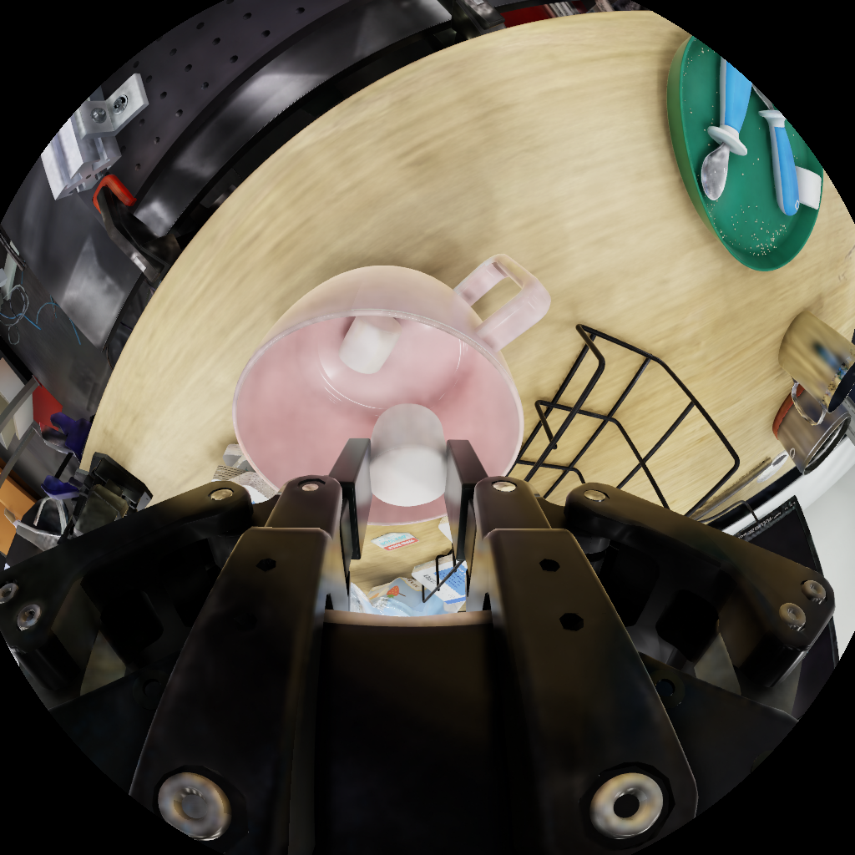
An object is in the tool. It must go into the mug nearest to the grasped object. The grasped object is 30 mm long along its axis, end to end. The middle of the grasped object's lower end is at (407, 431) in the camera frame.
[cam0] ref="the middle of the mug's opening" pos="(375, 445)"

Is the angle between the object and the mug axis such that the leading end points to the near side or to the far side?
far side
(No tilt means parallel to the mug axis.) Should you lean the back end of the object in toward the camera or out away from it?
away
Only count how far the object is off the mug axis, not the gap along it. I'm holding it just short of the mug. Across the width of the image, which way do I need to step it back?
To the left.
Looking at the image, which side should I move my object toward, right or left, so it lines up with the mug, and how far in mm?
Left, 12.8 mm
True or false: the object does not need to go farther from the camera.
False
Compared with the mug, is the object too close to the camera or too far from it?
Too close
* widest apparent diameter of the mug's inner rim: 279 px
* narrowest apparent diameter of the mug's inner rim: 206 px
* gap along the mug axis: 2.9 mm
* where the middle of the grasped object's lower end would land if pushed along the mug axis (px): (407, 426)
